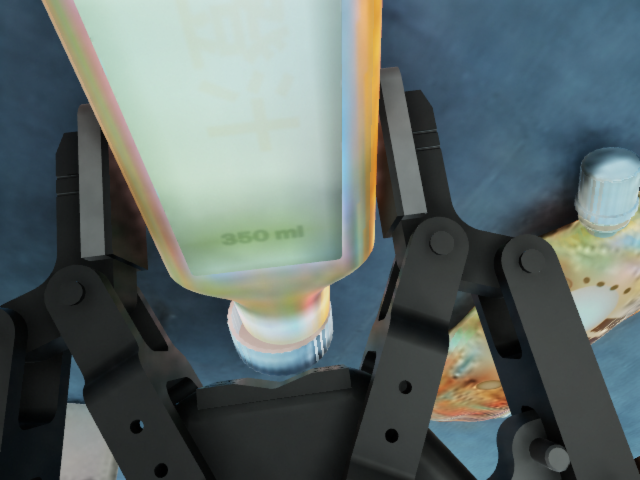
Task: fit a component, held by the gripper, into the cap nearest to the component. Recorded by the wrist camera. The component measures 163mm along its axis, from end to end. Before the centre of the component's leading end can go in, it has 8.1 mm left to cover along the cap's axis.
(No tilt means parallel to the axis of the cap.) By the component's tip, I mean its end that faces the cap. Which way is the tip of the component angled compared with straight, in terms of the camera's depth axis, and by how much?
Away from the camera, 4°

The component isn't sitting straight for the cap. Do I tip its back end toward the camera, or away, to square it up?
Away

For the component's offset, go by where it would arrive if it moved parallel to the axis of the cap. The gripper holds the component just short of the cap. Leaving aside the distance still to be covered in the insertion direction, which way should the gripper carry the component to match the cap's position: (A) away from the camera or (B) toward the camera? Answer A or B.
A

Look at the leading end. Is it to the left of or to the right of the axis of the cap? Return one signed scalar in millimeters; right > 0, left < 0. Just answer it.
2.4

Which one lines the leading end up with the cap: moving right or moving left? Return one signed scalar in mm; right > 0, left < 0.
-2.4
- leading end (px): [284, 305]
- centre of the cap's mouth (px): [279, 309]
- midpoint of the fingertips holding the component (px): [246, 109]
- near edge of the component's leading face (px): [292, 343]
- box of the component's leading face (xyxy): [240, 270, 329, 344]
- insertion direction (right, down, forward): [0.07, 0.73, 0.68]
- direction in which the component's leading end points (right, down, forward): [0.06, 0.68, 0.73]
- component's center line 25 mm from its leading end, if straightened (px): [275, 257]
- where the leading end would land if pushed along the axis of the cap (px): [287, 318]
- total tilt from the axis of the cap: 4°
